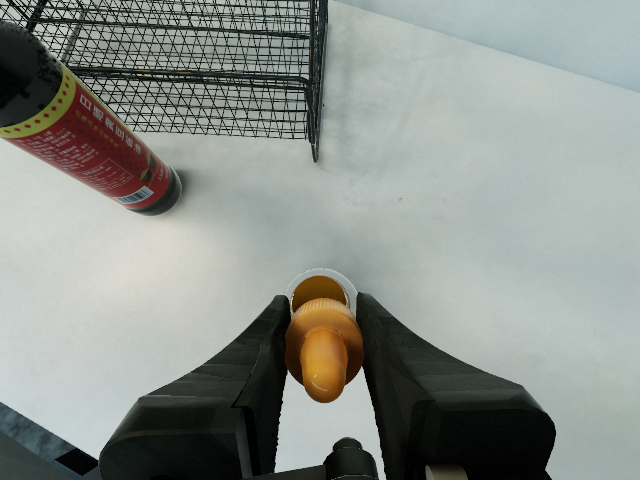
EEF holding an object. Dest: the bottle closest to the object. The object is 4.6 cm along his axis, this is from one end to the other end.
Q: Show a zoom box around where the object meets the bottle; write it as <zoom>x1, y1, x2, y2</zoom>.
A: <zoom>220, 230, 450, 460</zoom>
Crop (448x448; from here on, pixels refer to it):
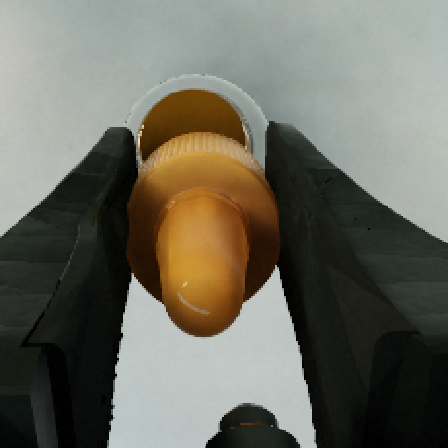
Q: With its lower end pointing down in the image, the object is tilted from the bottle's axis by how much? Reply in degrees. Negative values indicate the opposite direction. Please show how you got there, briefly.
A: Lower end at (201, 202)
30 mm back along its center line: (202, 258)
If it were straight, that would be at (201, 213)
The difference has a component of 45.7 px down in the image
At about 6.51 px/mm, that's 45.7 / 6.51 = 7.0 mm
Its rear end leans asin(7.0 / 30) = 13° that way, so its lower end points up in the image
=> -13
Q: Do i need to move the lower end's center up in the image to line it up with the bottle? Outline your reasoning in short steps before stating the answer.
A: Lower end at (201, 202), bottle at (192, 141)
Gap along the axis ≈ 6.2 mm
Pushed straight on, it lands at (201, 201)
Its miss has a component of 59.1 px down in the image
Scale that way ≈ 4.43 px/mm
Offset = 59.1 / 4.43 = 13.3 mm
=> Yes
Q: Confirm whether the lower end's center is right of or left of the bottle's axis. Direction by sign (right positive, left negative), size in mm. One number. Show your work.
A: Lower end at (201, 202), bottle at (192, 141)
Gap along the axis ≈ 6.2 mm
Pushed straight on, it lands at (201, 201)
Its miss has a component of 8.9 px right
Scale that way ≈ 4.26 px/mm
Offset = 8.9 / 4.26 = 2.1 mm
=> 2.1
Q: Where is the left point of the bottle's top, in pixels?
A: (139, 142)
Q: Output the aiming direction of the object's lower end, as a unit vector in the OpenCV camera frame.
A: [0.01, 0.04, 1.00]
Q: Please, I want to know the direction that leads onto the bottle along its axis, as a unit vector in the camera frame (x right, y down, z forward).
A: [0.01, 0.27, 0.96]
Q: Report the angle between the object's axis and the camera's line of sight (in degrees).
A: 17
